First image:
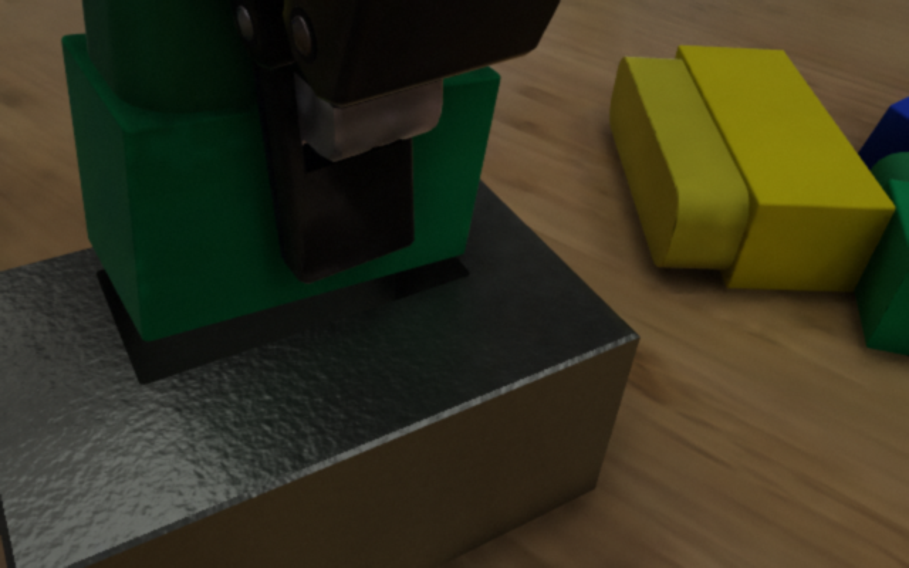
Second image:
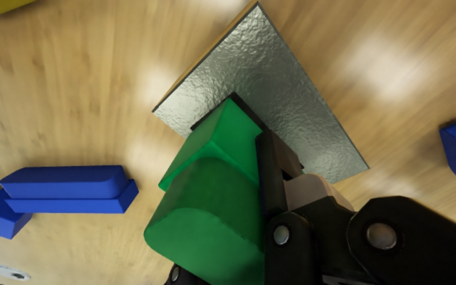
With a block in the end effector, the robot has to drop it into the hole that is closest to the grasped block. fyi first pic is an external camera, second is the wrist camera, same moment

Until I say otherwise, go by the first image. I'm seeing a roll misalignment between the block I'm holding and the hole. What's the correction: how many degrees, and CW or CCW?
4° CW
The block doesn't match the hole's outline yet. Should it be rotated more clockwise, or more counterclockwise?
It should be rotated more clockwise.
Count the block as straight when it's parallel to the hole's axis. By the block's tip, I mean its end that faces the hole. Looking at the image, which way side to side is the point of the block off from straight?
Left
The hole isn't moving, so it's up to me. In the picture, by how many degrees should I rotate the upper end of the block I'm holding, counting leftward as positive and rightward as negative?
6°
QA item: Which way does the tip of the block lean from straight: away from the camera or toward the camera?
The tip leans 2° toward the camera.
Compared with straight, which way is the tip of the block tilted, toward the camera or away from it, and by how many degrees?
Toward the camera, 2°
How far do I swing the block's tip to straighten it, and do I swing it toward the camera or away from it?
2°, away from the camera
